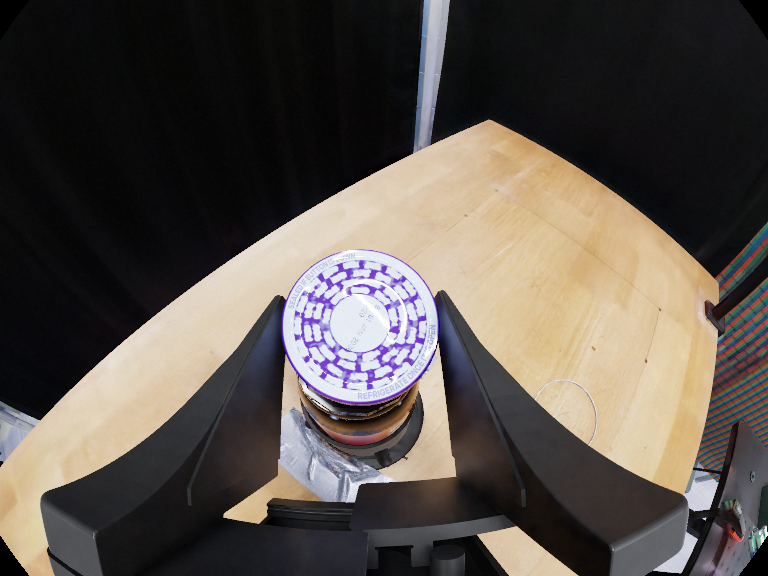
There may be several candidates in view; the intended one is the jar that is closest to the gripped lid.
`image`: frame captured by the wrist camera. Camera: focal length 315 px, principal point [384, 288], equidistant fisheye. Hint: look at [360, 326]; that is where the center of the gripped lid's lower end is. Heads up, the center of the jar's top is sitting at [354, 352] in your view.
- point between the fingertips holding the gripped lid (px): [357, 296]
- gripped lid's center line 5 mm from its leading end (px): [359, 323]
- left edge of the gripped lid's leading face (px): [283, 333]
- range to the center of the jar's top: 15.0 cm
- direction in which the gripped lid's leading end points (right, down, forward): [-0.04, 0.32, 0.95]
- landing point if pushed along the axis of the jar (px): [361, 345]

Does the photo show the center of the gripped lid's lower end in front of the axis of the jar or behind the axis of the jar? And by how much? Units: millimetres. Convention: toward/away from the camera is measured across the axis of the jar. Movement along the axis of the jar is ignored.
behind, 3 mm

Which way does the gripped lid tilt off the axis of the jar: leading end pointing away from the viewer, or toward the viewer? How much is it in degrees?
away, 15°

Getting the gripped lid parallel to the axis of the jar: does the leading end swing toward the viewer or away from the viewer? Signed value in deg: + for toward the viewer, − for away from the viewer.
15

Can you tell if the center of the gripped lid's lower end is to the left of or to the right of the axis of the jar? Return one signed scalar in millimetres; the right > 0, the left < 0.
4

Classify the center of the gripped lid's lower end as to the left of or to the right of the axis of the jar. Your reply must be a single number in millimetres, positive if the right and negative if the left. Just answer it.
4

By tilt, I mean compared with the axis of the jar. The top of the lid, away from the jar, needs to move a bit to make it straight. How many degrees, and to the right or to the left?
2° to the right

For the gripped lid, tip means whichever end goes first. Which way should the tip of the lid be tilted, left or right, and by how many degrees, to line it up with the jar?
Left, 2 degrees
